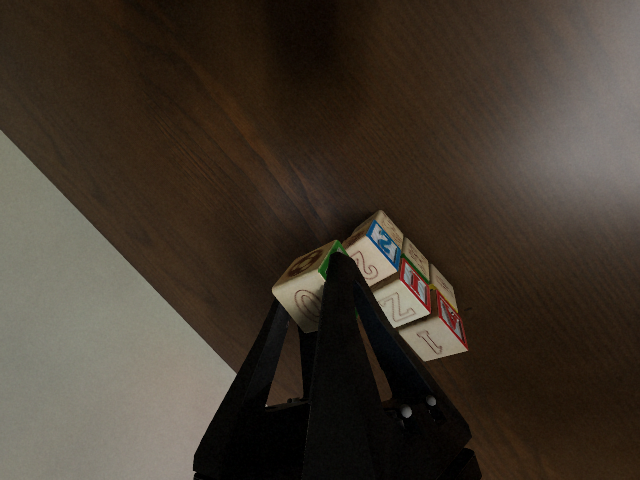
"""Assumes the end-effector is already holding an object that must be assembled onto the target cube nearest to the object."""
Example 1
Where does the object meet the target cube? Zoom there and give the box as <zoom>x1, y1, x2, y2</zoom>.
<zoom>240, 180, 400, 340</zoom>
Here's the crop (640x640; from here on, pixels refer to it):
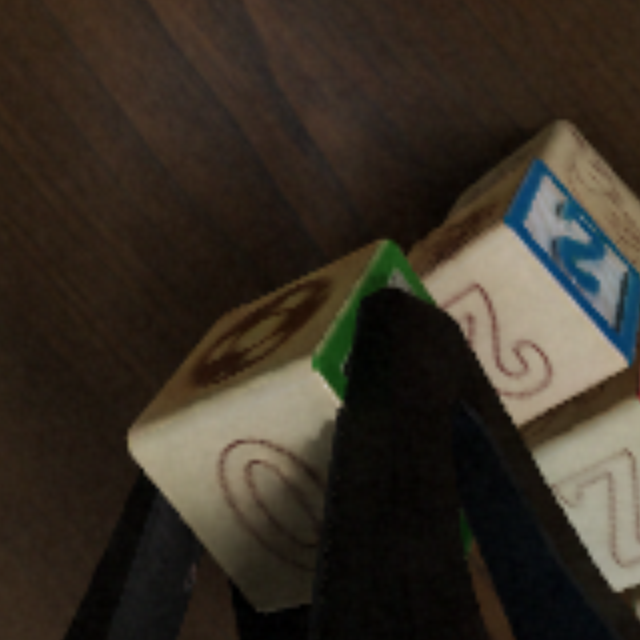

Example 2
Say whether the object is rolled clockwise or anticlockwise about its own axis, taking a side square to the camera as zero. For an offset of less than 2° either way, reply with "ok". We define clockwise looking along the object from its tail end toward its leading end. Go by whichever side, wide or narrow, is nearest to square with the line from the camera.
clockwise

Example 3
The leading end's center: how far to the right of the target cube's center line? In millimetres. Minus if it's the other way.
-15.8

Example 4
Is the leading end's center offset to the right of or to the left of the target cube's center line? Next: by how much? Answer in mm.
15.8 mm left

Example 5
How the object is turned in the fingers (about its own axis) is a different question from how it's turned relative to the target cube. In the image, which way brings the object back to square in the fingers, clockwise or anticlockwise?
anticlockwise

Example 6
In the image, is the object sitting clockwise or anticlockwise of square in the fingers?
clockwise

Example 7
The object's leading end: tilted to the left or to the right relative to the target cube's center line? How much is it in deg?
3° left

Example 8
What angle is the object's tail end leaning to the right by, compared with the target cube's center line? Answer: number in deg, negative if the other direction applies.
3

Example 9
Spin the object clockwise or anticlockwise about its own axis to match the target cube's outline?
anticlockwise

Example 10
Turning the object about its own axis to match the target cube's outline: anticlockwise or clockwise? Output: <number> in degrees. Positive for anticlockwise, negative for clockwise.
10

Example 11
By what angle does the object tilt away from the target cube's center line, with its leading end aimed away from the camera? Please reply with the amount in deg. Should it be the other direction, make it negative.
-2
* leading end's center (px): [361, 358]
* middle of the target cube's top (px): [491, 342]
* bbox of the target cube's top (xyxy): [365, 220, 632, 449]
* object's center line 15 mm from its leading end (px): [326, 424]
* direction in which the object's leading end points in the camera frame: [0.34, -0.45, 0.83]
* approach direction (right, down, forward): [0.37, -0.41, 0.83]
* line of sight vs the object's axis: 39°
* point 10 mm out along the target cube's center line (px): [477, 376]
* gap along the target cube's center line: 18.7 mm
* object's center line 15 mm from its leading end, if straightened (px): [322, 419]
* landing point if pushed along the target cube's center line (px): [400, 297]
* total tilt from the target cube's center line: 3°
